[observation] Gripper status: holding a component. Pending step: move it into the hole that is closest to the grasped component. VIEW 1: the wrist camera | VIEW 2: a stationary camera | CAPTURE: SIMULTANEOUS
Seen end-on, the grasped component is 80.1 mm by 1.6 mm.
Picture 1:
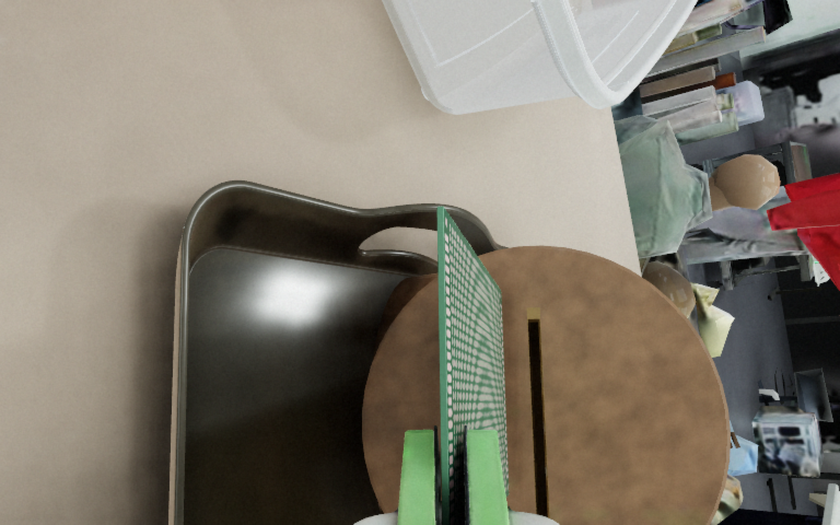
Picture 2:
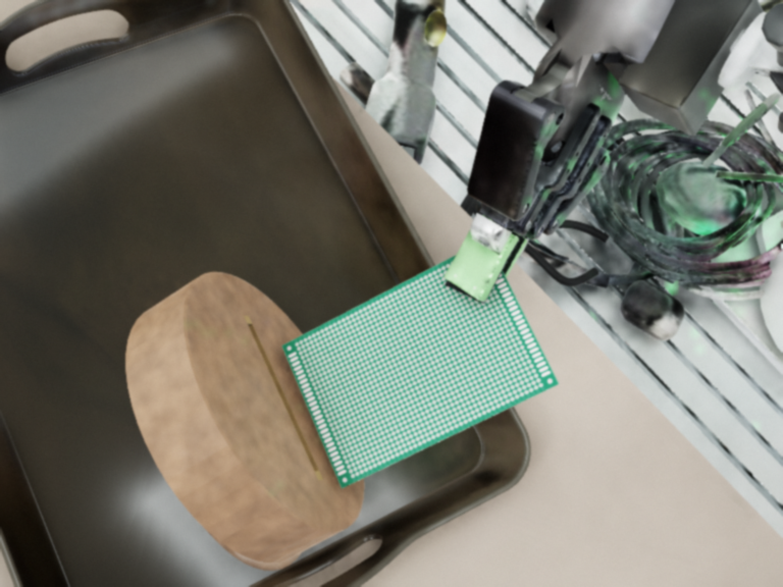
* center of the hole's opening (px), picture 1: (538, 422)
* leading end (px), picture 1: (503, 389)
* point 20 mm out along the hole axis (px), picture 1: (540, 426)
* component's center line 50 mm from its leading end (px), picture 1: (486, 385)
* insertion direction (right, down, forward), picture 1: [0.14, 0.18, 0.97]
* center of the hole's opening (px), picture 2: (282, 395)
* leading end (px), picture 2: (311, 415)
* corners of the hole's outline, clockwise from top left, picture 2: (247, 323), (252, 324), (319, 470), (314, 471)
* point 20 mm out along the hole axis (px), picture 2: (314, 376)
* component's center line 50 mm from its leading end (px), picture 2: (396, 372)
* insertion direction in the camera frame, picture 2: [-0.83, 0.50, 0.26]
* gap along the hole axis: 3.8 mm
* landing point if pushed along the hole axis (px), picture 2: (305, 419)
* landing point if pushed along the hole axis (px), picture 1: (503, 389)
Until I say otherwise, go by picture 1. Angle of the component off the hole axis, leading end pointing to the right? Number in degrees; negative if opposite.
5
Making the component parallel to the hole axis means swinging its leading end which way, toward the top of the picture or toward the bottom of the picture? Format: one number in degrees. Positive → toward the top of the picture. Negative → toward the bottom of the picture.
2
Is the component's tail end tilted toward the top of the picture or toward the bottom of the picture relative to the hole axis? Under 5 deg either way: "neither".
neither
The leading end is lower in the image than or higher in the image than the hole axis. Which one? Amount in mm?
higher, 13.3 mm
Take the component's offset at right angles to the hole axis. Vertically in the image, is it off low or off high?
High
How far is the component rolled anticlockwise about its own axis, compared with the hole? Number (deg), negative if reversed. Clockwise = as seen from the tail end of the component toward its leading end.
0
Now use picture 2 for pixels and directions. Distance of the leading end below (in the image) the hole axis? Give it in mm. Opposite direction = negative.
16.1
